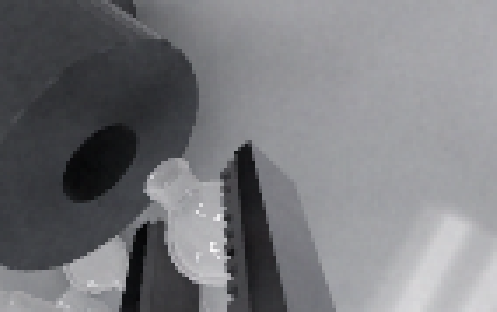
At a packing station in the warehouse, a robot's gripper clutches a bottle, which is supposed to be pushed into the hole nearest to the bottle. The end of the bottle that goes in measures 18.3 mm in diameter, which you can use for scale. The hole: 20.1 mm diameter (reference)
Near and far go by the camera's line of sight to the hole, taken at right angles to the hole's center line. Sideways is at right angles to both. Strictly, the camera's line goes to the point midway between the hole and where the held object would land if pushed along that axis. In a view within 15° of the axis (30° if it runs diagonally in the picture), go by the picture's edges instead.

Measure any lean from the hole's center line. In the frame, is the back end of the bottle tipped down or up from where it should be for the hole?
down

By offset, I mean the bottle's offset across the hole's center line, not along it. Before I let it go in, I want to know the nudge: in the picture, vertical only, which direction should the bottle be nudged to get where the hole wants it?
Down

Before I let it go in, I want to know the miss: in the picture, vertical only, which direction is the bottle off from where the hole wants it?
Up
